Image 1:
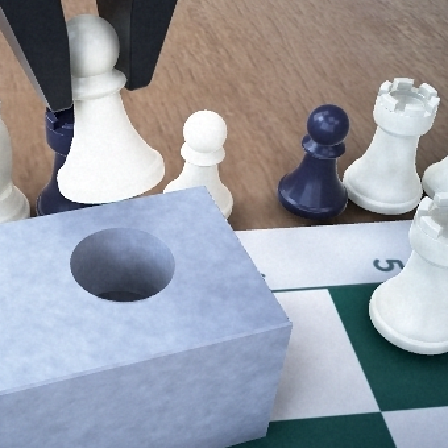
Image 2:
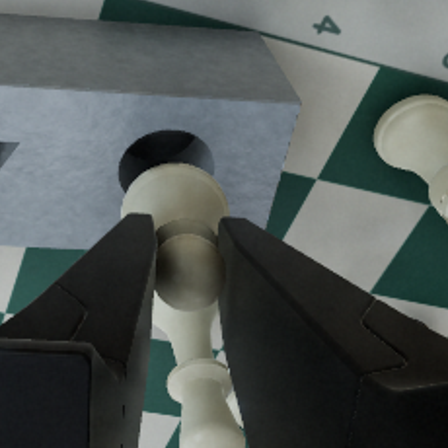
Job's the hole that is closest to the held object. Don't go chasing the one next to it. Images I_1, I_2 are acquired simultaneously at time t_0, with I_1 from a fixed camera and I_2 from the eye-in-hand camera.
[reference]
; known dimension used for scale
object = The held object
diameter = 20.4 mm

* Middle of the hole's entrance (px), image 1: [122, 263]
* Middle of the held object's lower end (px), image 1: [112, 182]
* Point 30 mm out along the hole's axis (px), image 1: [127, 144]
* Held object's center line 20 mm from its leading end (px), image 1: [93, 83]
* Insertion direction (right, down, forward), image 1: [-0.02, 0.77, 0.64]
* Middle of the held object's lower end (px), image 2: [174, 212]
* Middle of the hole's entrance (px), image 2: [166, 170]
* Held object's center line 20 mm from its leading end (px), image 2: [184, 254]
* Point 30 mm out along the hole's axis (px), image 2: [187, 266]
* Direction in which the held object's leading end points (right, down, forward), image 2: [0.03, -0.21, 0.98]
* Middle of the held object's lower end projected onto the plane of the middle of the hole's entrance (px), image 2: [162, 157]
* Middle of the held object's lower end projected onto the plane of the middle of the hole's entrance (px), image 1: [110, 253]
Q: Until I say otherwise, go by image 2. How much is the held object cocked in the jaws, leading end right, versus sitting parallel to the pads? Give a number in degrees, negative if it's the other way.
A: 0
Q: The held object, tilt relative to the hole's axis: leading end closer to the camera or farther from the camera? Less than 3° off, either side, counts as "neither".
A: Farther
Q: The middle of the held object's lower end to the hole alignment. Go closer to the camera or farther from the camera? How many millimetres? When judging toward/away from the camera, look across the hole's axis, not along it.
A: 3.7 mm farther
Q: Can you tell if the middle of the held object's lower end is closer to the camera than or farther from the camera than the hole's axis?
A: Closer
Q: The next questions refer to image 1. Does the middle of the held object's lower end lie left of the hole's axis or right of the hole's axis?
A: Left
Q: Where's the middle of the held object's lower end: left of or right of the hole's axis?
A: Left
